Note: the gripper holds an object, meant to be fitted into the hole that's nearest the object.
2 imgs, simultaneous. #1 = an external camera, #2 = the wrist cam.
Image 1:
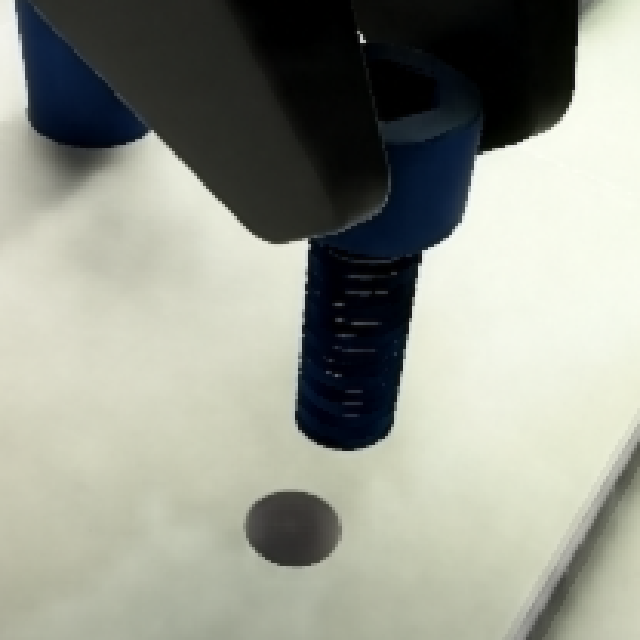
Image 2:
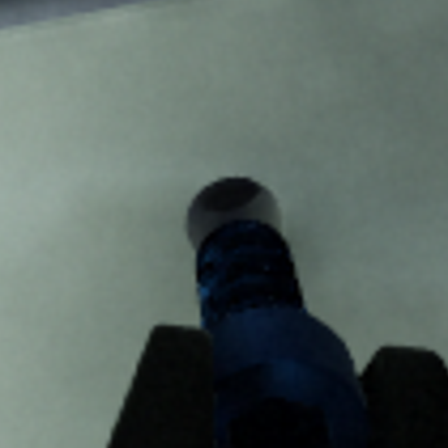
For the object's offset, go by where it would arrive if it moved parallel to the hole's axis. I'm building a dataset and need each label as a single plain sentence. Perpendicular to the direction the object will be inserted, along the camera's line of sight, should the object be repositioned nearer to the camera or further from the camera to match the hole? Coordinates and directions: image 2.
It should be repositioned further from the camera.
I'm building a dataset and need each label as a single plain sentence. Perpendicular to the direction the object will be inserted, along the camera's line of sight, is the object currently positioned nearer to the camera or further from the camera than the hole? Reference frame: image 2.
It is positioned nearer to the camera.
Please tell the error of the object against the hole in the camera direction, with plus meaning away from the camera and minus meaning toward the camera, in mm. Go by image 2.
-3.4 mm
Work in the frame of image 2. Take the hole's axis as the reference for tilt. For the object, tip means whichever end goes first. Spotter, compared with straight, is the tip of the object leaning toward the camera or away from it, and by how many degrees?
Toward the camera, 2°
